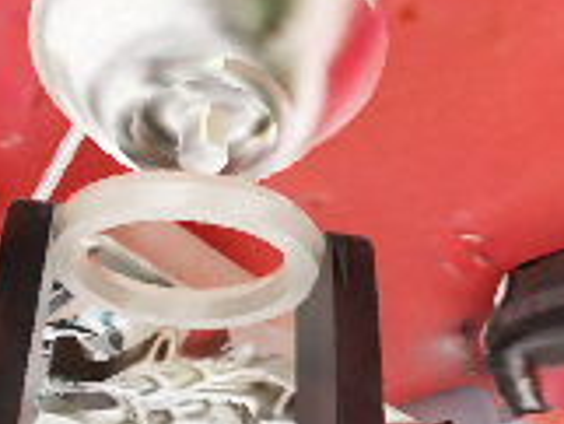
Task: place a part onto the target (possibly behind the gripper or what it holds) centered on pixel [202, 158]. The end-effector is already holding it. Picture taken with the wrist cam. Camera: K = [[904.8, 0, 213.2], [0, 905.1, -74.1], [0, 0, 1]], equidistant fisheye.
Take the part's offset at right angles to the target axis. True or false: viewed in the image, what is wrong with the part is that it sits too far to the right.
False

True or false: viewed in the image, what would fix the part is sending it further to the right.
True

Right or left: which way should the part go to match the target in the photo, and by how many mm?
Right, 1.9 mm

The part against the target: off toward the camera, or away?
toward the camera

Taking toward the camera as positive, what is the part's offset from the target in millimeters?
2.5 mm

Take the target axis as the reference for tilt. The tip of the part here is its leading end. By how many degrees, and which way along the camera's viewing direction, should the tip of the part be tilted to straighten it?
7° away from the camera

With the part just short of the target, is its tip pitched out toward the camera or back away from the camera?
Out toward the camera
